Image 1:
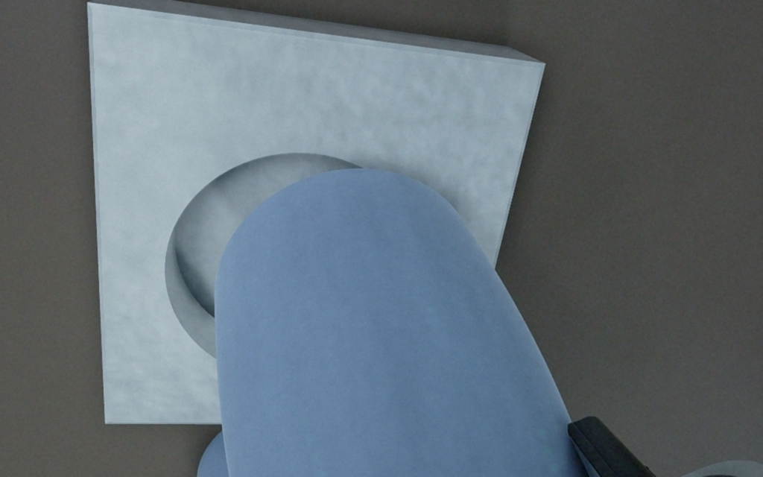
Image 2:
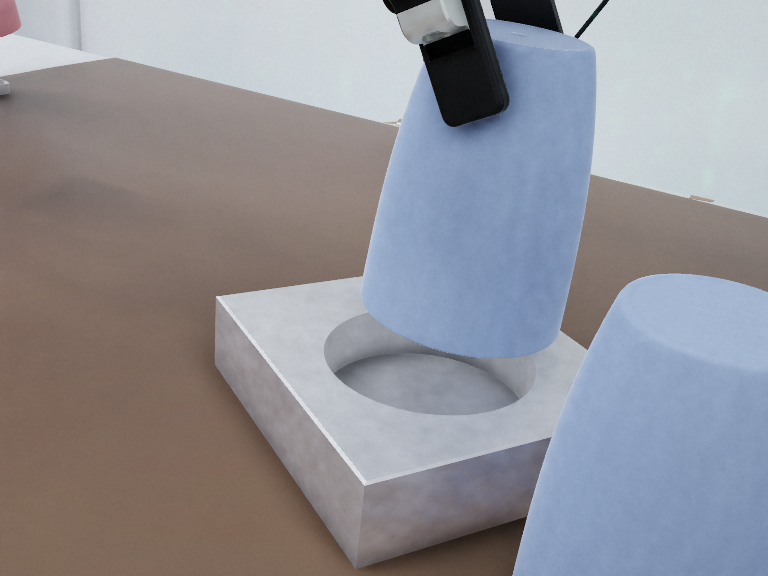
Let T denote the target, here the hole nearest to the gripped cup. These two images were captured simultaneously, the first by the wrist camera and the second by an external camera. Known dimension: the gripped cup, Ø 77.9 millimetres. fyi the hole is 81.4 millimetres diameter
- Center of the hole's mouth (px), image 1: (299,276)
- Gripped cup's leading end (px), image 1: (350,291)
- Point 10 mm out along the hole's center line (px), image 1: (300,292)
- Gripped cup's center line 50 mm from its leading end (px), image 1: (387,408)
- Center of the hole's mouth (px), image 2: (430,356)
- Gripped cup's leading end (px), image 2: (459,307)
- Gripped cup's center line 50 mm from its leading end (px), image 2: (486,185)
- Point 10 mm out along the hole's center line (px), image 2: (433,333)
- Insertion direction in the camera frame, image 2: [-0.09, 0.90, 0.42]
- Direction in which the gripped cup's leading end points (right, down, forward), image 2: [-0.16, 0.89, 0.42]
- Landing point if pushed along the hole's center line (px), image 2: (454,344)
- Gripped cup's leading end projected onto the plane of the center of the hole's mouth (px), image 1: (344,265)
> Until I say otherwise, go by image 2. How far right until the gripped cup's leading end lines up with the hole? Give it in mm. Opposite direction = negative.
-8.7
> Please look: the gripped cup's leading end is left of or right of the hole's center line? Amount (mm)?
Right, 8.7 mm
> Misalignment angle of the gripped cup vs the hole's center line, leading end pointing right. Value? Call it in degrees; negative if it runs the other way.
-4
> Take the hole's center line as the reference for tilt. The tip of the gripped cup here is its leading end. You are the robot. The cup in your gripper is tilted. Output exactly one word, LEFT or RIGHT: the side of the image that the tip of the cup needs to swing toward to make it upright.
RIGHT
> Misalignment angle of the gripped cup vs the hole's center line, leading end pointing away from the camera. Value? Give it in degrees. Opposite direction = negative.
-1
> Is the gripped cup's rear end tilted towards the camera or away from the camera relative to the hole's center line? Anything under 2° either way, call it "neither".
neither
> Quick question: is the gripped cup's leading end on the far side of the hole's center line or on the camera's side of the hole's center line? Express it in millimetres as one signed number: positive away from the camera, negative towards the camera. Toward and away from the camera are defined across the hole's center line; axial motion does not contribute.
12.0
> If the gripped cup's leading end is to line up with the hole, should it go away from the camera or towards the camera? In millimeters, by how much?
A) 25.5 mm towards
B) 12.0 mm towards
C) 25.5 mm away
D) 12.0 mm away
B
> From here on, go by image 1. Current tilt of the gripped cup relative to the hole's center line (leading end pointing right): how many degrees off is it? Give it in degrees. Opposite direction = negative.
-3
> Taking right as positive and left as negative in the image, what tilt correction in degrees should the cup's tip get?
3°
